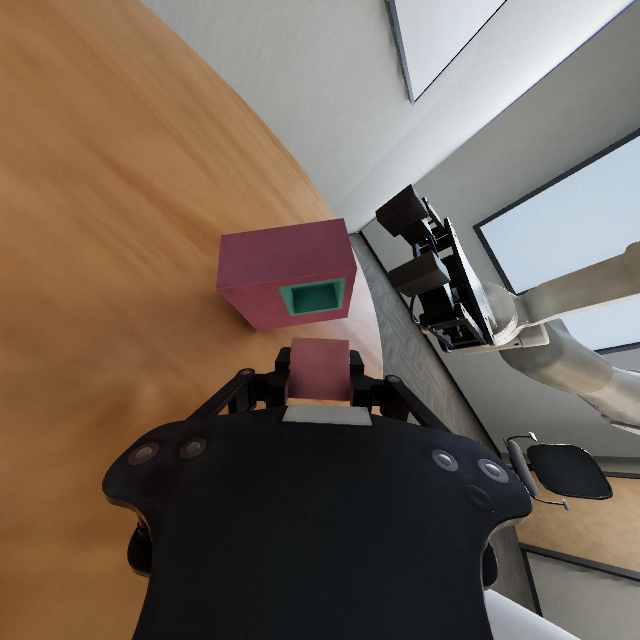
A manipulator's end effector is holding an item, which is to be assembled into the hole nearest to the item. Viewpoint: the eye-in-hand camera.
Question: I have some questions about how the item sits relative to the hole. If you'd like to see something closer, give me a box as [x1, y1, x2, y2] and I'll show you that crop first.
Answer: [200, 240, 380, 420]
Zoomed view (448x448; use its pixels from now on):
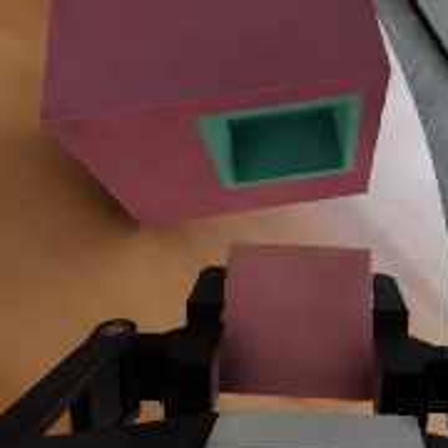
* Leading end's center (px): (298, 265)
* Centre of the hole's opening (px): (285, 147)
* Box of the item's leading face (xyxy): [229, 240, 371, 284]
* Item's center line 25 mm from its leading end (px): (293, 376)
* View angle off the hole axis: 60 degrees
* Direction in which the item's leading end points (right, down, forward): [0.04, -0.91, 0.42]
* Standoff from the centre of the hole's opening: 31 mm
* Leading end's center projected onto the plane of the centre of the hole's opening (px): (282, 153)
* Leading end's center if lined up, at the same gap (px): (301, 261)
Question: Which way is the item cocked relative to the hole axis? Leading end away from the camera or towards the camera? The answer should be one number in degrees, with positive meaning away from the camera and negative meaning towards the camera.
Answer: 1
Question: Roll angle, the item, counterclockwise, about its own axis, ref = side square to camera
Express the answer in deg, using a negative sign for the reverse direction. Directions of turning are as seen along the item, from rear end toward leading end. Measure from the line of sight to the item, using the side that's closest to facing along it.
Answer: -1
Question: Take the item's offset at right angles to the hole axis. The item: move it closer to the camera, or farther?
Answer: Closer
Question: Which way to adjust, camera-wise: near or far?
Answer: Near.
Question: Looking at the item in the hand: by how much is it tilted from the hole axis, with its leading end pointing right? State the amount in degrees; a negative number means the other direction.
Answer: 10
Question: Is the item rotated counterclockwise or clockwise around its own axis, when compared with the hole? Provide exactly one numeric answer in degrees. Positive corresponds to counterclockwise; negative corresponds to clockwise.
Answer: -4
